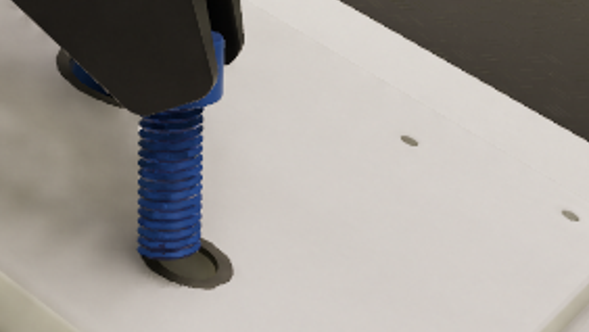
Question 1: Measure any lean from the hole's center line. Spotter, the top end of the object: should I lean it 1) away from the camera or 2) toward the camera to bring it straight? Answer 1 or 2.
2
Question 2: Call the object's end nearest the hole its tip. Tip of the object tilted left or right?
Right
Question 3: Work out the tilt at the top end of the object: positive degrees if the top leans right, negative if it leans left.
-19°
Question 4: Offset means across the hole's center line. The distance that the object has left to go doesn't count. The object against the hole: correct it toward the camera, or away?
away
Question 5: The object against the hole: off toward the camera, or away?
toward the camera
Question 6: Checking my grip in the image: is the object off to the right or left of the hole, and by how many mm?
Left, 2.5 mm
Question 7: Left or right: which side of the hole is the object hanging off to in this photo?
left
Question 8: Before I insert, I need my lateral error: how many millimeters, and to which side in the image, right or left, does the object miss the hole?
2.5 mm, left
